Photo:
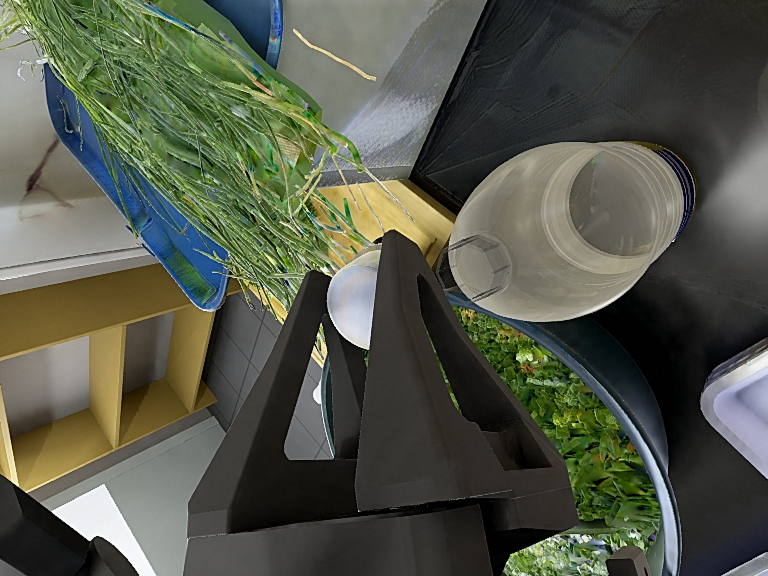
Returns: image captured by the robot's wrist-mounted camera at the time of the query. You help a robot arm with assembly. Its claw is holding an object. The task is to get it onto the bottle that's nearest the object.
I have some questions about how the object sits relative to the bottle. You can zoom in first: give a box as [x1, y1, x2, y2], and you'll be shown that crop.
[280, 180, 520, 420]
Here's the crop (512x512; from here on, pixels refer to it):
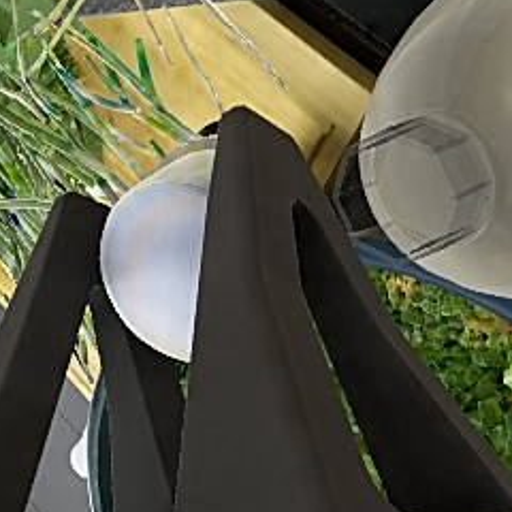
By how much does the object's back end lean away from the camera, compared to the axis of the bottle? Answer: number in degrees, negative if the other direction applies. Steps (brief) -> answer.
If it were straight, the object would be seen about 42° from end-on
It's seen about 31° from end-on
Its back end leans 42 - 31 = 11° towards the camera, so its leading end points away from the camera
Answer: -11
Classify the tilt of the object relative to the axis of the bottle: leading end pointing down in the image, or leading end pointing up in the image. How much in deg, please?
Up, 11°
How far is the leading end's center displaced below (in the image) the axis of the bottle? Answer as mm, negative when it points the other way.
-5.0
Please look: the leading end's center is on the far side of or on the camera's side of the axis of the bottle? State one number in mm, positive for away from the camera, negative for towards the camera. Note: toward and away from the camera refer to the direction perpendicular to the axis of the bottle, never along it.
8.8
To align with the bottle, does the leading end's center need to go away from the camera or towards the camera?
Towards
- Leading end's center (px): [232, 233]
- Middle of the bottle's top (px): [391, 199]
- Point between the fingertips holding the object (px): [170, 166]
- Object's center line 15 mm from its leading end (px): [193, 268]
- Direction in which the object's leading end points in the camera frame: [0.40, -0.34, 0.85]
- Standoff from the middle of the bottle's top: 33.6 mm
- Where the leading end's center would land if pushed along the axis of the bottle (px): [343, 189]
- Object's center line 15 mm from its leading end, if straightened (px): [170, 257]
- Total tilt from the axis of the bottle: 16°
